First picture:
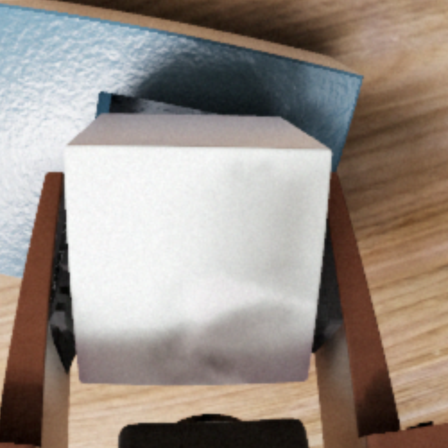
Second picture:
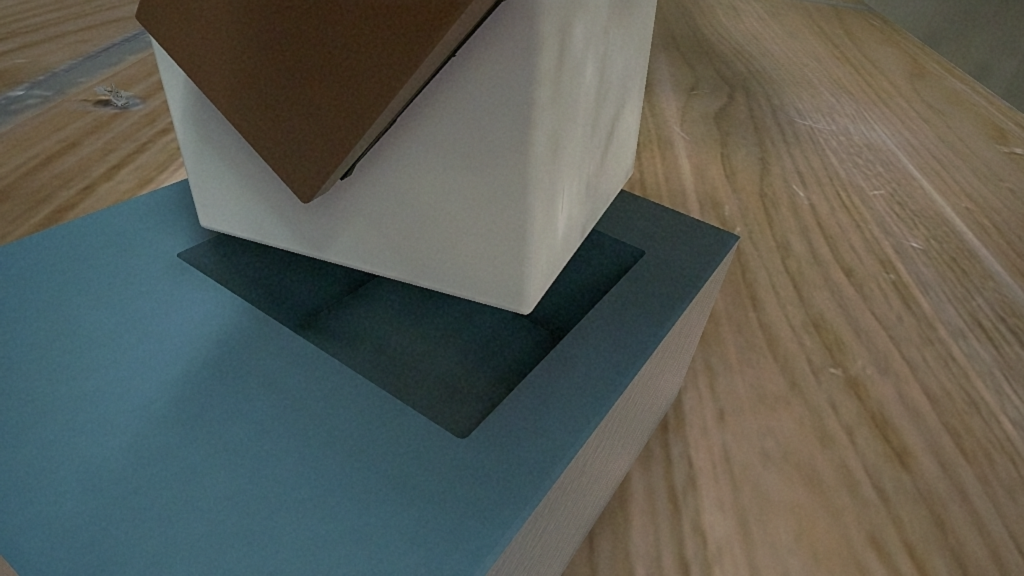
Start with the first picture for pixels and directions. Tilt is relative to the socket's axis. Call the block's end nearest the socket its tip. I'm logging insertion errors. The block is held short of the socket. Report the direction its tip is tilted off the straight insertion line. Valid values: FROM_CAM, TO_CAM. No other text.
FROM_CAM

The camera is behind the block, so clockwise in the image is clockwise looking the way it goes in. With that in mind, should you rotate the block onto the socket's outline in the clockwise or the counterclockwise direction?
Rotate it in the clockwise direction.

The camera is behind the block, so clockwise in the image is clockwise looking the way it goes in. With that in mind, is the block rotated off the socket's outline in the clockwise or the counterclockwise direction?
It's rotated off in the counterclockwise direction.

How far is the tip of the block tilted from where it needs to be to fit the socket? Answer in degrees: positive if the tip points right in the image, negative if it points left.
-2°

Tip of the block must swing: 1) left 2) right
2

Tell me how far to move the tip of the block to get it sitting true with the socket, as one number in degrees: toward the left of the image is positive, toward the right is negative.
-2°

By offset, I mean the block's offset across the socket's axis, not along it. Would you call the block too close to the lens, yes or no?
Yes

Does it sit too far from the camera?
No.

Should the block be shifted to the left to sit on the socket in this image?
Yes

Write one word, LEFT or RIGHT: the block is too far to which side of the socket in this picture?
RIGHT

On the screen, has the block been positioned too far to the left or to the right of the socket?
It has been positioned too far to the right.
